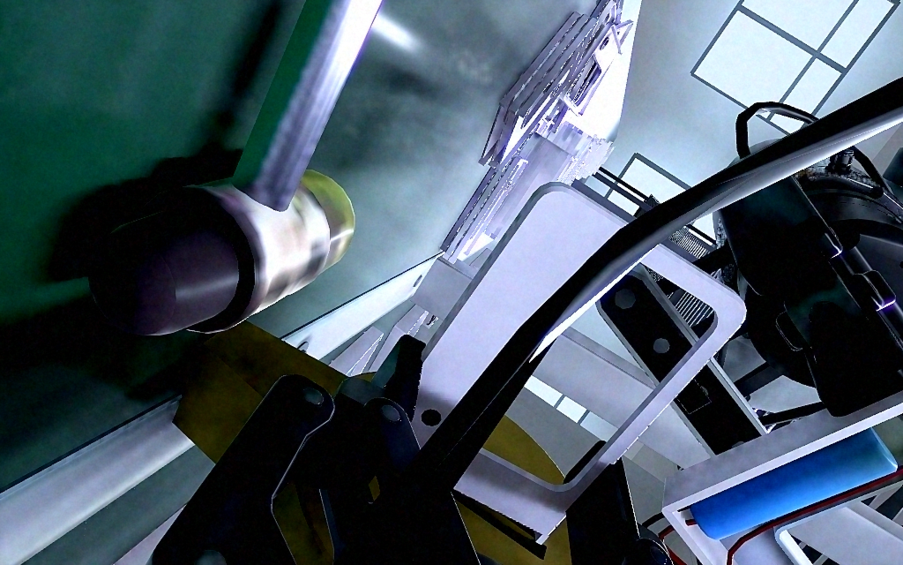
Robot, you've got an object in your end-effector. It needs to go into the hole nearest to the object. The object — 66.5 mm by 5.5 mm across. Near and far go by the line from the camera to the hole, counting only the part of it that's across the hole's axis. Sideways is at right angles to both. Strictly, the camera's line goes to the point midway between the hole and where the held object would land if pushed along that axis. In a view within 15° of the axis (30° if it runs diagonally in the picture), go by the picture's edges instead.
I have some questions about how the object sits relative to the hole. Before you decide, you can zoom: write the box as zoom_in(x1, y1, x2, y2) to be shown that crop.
zoom_in(180, 105, 640, 565)
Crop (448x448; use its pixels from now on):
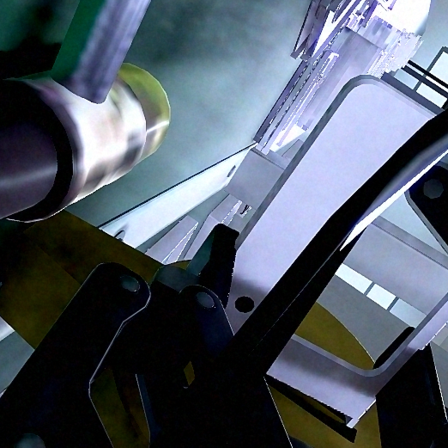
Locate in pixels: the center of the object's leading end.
[264, 378]
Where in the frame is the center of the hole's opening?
[268, 376]
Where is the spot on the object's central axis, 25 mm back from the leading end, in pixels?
[308, 324]
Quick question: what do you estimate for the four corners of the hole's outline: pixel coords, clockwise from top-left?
[188, 311], [357, 430], [353, 444], [179, 322]
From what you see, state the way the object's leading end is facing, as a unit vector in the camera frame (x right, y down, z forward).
[-0.53, 0.77, 0.37]
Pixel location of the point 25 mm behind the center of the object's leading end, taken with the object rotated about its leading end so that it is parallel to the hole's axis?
[304, 326]
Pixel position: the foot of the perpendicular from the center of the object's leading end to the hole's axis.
[272, 371]
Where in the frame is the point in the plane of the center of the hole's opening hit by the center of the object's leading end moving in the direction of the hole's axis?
[261, 383]
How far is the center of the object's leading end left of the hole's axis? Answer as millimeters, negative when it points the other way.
+1
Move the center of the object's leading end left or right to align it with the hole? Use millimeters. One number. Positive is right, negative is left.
+1
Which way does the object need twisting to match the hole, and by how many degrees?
Clockwise, 16°
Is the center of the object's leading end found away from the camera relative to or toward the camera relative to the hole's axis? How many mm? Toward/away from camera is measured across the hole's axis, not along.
5 mm toward
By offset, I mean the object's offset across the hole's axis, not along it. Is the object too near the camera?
Yes
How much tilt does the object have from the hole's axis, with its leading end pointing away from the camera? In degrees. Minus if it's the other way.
-5
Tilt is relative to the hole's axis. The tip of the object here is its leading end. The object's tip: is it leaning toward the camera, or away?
toward
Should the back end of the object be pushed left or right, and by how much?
Left, 2°
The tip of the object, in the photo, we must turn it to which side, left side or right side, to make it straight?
right
